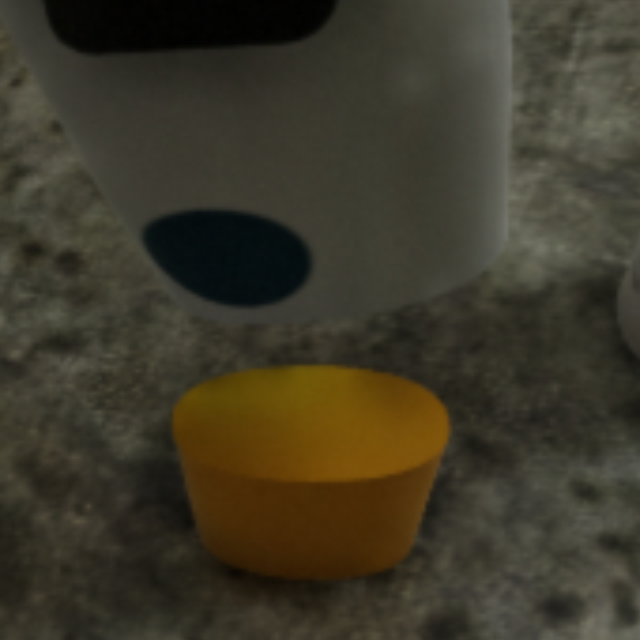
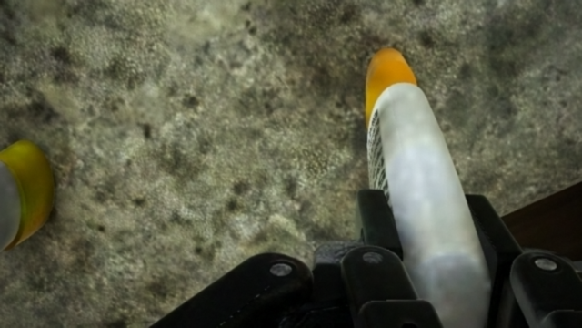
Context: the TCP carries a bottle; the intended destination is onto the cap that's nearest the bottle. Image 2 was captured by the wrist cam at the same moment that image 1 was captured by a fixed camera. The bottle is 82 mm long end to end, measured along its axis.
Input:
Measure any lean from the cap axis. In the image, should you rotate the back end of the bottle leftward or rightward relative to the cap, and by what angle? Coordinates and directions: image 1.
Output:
Rightward, 12°
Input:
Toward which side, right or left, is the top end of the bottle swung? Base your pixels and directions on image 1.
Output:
left
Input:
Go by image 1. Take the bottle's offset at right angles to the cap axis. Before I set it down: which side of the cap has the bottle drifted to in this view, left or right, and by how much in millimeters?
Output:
Right, 1.5 millimeters
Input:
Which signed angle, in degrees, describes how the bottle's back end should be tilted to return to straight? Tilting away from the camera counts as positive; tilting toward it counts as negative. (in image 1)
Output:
+4°
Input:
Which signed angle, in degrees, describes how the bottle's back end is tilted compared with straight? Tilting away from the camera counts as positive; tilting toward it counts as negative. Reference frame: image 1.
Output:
-4°
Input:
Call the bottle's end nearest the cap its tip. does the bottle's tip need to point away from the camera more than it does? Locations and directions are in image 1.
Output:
no
